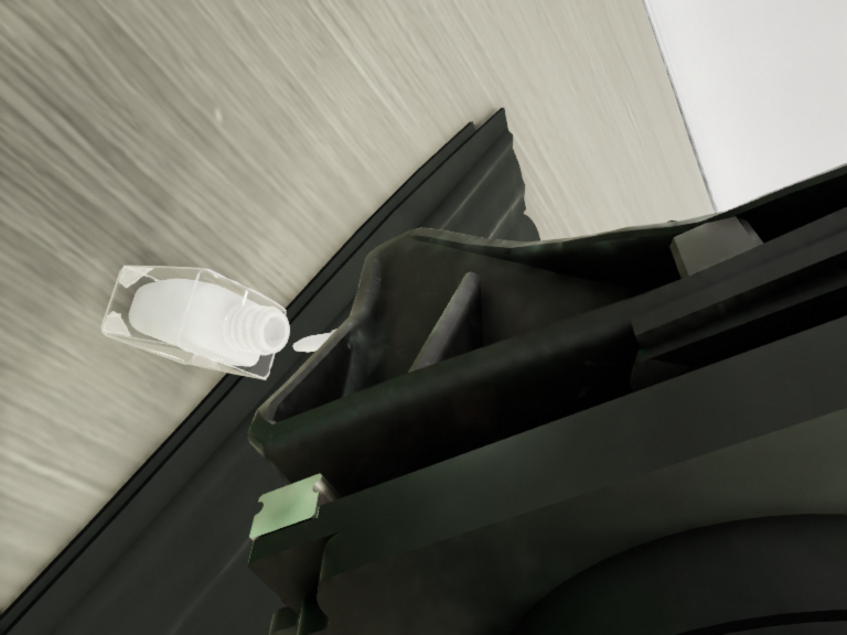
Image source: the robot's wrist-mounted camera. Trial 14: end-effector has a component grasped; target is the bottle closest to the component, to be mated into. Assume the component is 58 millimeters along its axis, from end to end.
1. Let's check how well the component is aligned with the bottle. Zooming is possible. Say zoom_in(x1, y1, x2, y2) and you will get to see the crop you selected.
zoom_in(200, 280, 320, 400)
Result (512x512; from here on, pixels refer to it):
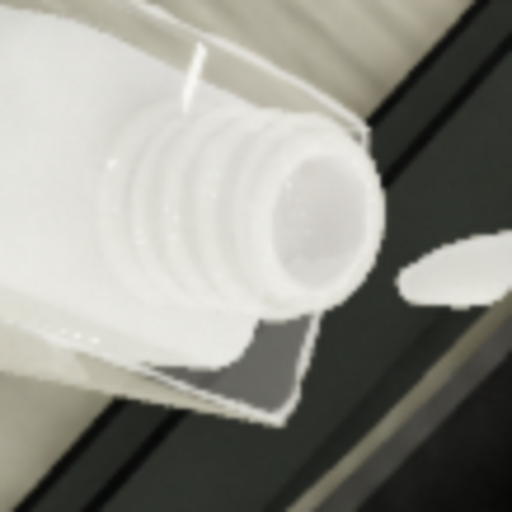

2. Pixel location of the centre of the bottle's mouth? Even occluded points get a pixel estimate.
(322, 220)

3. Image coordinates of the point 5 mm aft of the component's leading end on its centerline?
(480, 270)

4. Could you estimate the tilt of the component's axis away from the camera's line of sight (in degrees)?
50

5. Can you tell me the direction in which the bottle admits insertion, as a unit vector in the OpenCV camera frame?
[-0.82, -0.08, 0.57]

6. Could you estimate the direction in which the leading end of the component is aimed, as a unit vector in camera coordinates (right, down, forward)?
[-0.84, 0.18, 0.52]

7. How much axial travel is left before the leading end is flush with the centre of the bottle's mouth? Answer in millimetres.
4.3 mm

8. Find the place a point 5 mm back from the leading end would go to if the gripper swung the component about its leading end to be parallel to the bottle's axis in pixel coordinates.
(478, 294)

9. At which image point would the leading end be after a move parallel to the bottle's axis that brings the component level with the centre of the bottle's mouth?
(356, 277)

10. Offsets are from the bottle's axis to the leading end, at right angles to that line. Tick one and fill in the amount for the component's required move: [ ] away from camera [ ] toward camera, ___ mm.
Toward camera, 3.3 mm

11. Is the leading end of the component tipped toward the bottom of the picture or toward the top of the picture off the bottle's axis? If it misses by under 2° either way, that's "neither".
down

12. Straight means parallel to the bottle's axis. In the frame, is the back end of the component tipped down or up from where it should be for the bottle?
up

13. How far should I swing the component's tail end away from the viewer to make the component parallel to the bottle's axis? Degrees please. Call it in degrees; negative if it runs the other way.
-1
